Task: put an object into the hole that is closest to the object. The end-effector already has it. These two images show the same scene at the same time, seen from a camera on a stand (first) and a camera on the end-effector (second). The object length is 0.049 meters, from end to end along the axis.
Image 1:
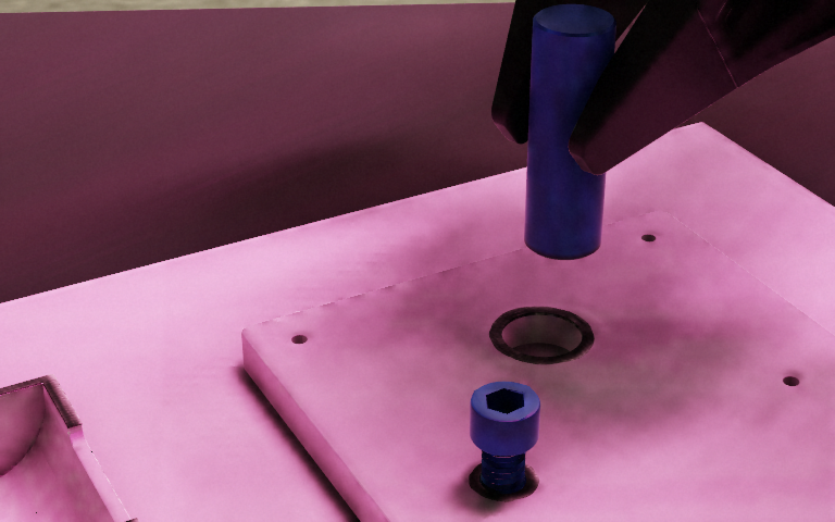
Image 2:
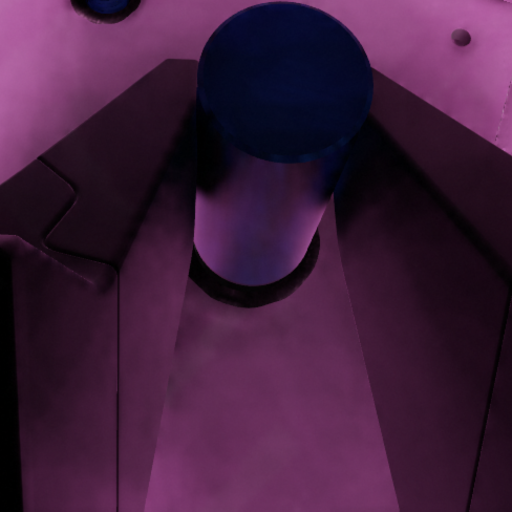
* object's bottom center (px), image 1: (562, 241)
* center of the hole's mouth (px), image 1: (541, 334)
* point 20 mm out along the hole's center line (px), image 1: (545, 253)
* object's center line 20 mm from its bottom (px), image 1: (567, 155)
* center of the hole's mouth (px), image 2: (247, 236)
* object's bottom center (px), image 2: (251, 226)
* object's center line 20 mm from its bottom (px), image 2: (261, 179)
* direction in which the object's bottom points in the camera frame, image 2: [-0.03, 0.47, 0.88]
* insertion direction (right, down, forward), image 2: [-0.02, 0.48, 0.88]
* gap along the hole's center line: 21.1 mm
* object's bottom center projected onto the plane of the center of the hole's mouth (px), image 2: (243, 265)
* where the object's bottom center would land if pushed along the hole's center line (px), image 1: (558, 326)
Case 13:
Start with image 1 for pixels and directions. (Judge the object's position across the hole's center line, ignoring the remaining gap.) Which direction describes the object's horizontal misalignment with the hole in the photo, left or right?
Right
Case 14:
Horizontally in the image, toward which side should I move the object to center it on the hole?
The left.
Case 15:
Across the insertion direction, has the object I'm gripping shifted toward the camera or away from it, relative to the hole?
It has shifted away from the camera.
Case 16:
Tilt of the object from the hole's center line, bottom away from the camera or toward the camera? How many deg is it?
1° toward
